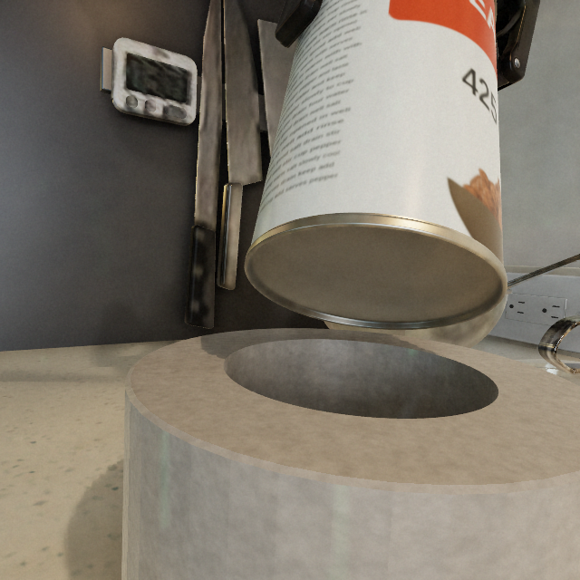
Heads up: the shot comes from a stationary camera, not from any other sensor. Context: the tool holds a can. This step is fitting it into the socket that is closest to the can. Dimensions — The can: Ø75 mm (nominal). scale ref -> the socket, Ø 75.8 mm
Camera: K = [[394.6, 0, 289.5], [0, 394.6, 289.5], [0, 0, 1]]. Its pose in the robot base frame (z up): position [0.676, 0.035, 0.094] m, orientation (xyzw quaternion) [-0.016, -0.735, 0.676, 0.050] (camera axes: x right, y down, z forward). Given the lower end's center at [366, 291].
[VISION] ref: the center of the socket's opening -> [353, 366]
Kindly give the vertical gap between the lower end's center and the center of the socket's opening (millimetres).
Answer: 22 mm

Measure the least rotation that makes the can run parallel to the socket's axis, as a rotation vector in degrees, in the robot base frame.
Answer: [-25, 9, 0]

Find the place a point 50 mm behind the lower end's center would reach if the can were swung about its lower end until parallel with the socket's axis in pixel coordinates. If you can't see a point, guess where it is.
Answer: [377, 121]

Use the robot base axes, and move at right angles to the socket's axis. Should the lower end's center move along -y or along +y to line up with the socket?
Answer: +y

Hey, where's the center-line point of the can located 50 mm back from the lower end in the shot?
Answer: [379, 159]

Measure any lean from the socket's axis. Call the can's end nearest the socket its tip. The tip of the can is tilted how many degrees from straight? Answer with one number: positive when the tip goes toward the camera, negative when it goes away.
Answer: +27°

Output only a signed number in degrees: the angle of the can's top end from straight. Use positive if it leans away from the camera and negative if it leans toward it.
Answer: 27

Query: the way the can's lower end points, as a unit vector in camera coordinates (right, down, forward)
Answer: [-0.16, 0.92, -0.36]

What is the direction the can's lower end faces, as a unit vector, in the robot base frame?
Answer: [0.16, 0.42, -0.89]

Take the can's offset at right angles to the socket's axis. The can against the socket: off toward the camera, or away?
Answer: away

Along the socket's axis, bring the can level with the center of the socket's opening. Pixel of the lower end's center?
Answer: [361, 362]

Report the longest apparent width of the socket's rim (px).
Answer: 276 px

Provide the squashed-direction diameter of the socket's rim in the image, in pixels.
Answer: 74 px

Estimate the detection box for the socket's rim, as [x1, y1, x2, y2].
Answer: [224, 339, 498, 418]

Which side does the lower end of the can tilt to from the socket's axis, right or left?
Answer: Left

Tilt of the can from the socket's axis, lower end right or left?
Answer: Left
